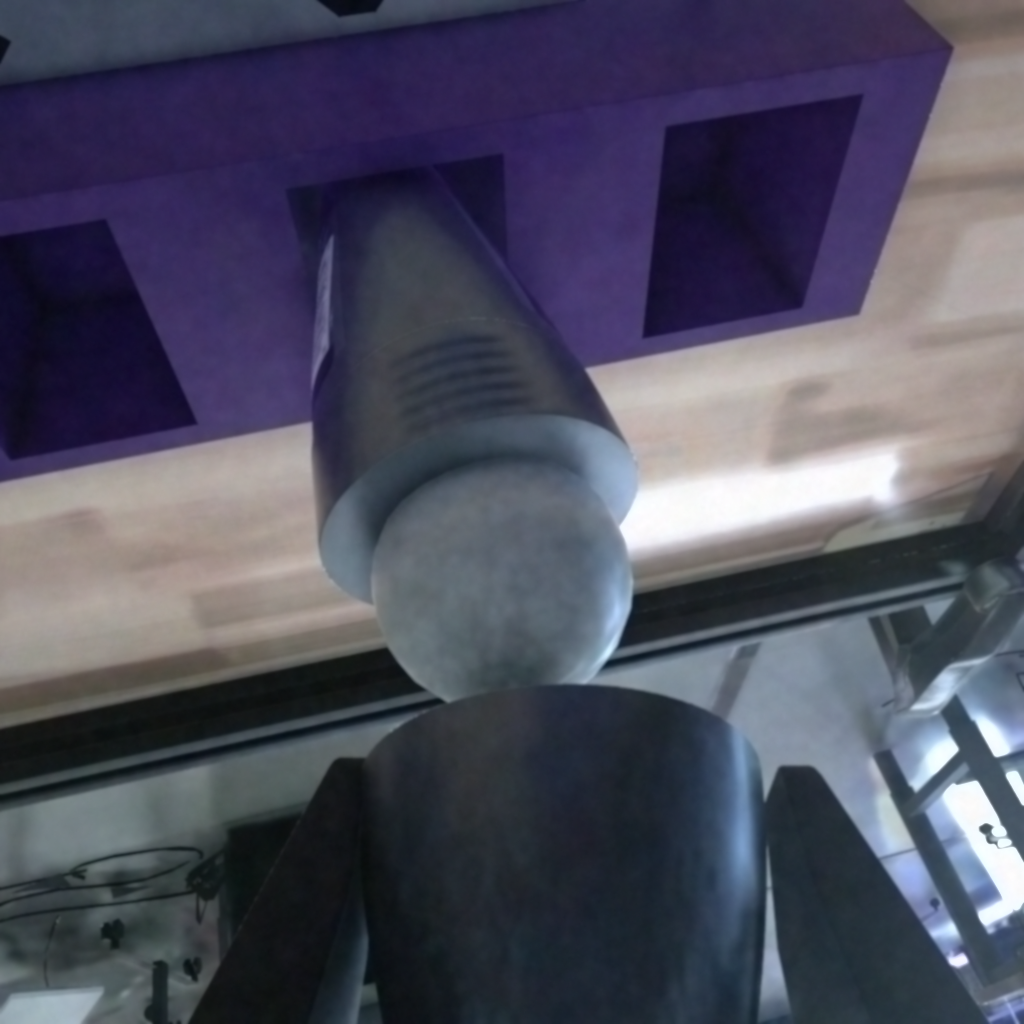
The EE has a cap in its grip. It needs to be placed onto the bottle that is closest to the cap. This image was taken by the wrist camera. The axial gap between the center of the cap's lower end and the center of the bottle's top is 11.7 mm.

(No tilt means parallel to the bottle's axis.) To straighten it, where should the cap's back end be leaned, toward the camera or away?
It should be leaned away from the camera.
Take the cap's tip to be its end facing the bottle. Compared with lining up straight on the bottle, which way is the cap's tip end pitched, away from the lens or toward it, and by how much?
Away from the lens, 8°
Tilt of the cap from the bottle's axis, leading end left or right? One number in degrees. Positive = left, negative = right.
-12
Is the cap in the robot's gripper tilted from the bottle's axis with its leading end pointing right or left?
Right
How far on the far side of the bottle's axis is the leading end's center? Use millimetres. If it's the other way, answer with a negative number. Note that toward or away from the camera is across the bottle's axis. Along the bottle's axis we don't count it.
1
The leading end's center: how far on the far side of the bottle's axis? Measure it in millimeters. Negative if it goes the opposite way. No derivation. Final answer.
1
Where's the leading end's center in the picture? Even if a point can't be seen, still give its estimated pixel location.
(559, 790)
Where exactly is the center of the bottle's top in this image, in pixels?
(535, 695)
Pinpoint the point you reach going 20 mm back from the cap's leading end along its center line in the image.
(566, 980)
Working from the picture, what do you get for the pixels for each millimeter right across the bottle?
8.3
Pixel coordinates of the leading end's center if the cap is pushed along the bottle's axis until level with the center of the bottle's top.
(533, 698)
